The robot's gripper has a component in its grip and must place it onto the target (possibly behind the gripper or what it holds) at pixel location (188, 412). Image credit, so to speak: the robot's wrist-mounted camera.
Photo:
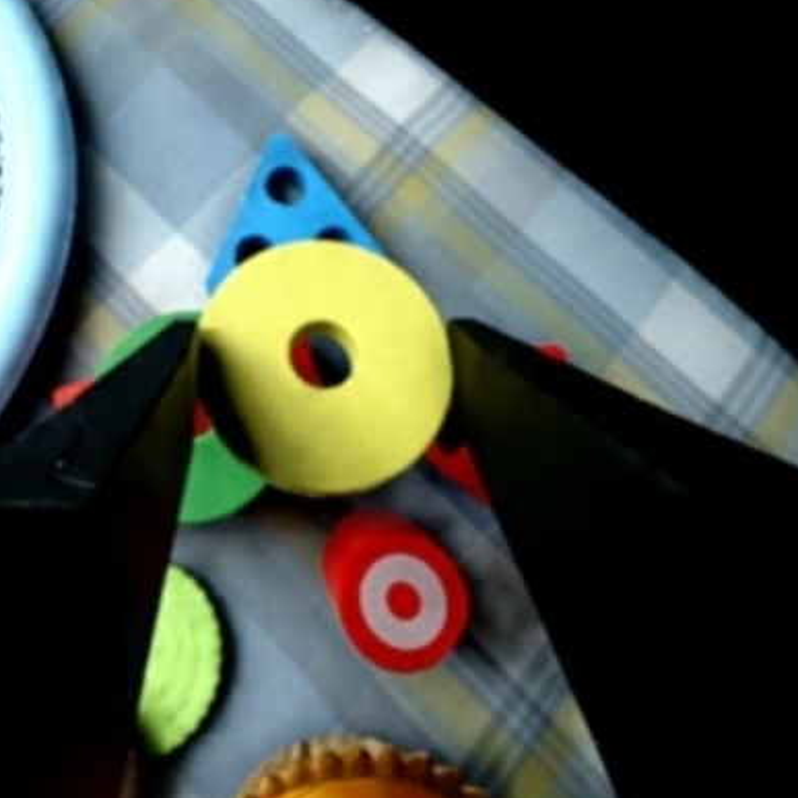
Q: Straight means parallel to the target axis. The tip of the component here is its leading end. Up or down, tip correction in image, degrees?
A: Up 14°
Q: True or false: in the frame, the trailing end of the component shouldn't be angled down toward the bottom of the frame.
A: False
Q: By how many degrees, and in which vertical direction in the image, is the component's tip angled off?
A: 14° down
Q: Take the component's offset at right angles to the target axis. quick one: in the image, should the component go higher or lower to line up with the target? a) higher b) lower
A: b
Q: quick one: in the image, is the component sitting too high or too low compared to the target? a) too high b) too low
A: a
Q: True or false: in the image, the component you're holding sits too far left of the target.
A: False
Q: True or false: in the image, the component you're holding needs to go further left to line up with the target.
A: True
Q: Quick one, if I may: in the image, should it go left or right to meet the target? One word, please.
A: left
